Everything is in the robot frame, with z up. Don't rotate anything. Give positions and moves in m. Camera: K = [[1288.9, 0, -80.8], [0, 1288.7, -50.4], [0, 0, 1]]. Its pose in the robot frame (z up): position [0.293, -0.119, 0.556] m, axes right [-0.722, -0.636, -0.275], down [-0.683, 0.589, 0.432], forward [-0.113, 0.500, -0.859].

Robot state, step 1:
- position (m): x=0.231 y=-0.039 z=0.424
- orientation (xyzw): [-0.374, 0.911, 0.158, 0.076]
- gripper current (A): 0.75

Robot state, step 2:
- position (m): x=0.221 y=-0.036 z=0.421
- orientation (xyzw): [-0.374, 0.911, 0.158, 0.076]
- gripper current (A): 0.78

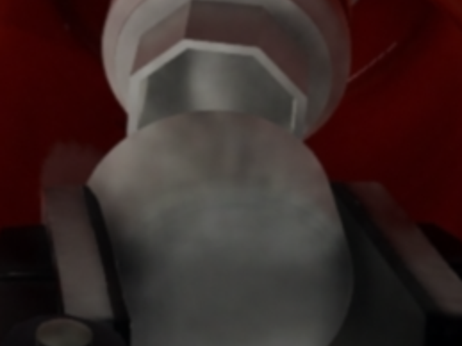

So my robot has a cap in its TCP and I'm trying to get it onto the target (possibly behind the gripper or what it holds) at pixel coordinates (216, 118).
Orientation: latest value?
[-0.374, 0.911, 0.158, 0.076]

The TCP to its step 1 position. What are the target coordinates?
x=0.231 y=-0.039 z=0.424

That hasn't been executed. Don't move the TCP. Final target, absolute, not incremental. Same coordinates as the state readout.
x=0.221 y=-0.036 z=0.421

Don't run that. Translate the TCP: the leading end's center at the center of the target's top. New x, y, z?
x=0.221 y=-0.036 z=0.397
